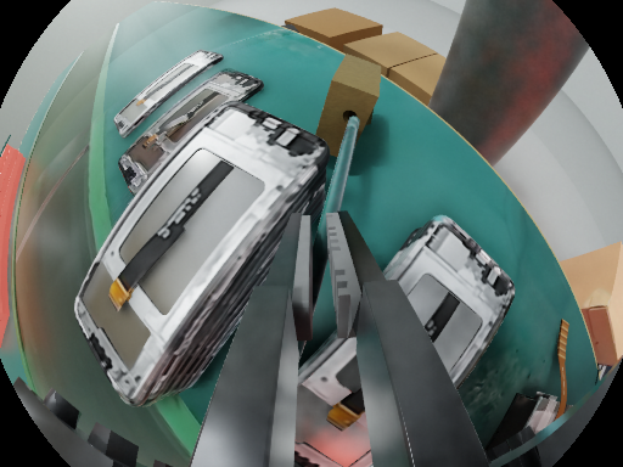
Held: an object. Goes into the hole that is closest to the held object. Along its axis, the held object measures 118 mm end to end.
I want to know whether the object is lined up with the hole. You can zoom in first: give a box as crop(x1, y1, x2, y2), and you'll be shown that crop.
crop(280, 60, 410, 190)
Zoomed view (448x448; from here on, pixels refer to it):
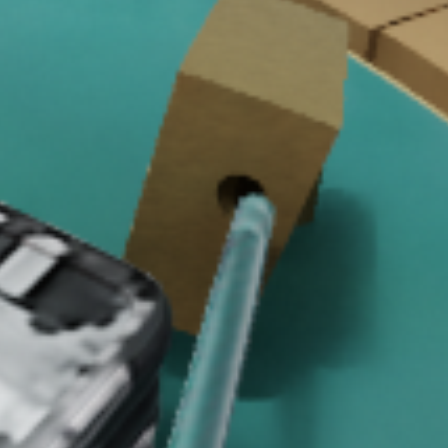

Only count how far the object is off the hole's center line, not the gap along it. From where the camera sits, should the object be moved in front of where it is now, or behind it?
behind
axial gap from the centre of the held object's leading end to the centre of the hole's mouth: 4 mm
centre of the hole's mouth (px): (241,199)
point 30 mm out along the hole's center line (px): (208,318)
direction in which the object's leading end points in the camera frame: [0.26, -0.89, 0.37]

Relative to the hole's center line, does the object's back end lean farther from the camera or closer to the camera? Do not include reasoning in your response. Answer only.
farther

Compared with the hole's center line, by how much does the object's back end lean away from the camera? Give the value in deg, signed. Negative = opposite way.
6
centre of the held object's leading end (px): (257,209)
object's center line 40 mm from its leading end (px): (206,416)
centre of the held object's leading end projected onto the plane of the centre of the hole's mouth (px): (261,195)
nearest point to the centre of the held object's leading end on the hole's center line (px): (237,213)
